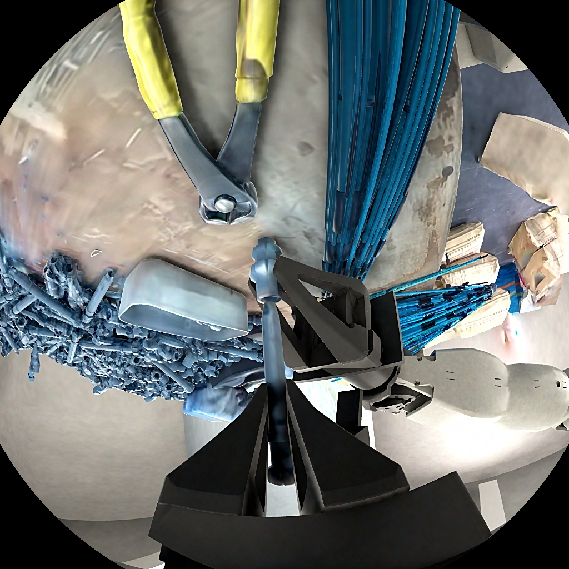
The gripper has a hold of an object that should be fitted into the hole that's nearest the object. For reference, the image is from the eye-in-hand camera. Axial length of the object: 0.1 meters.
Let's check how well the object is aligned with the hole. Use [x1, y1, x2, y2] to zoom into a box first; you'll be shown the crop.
[200, 270, 300, 370]
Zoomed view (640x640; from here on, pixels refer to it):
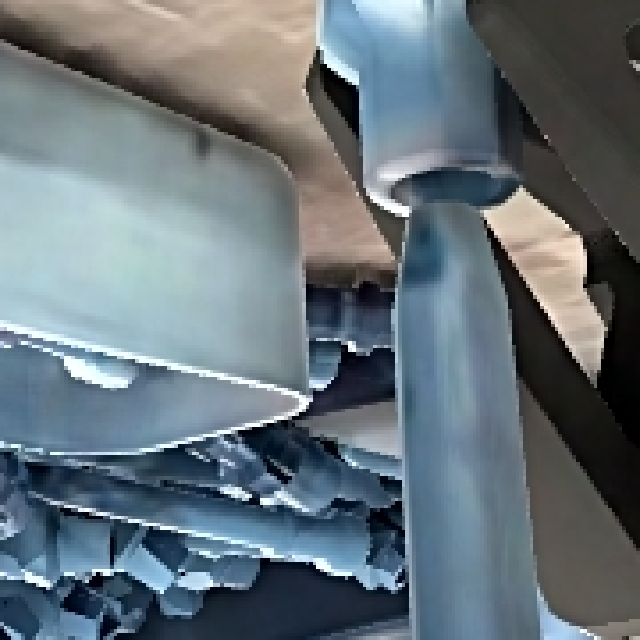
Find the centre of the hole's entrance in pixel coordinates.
(445, 189)
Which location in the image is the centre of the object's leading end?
(443, 216)
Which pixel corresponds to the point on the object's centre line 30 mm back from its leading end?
(468, 537)
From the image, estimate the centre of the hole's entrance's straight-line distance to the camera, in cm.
13.5 cm
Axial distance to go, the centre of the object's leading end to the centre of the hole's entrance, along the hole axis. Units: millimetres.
4 mm
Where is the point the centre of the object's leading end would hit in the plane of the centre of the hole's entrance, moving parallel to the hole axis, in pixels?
(440, 181)
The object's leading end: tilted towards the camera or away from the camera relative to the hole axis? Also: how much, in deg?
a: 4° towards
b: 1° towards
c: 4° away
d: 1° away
c
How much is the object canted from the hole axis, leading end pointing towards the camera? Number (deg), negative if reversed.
-4
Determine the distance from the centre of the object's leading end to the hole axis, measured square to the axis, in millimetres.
2 mm
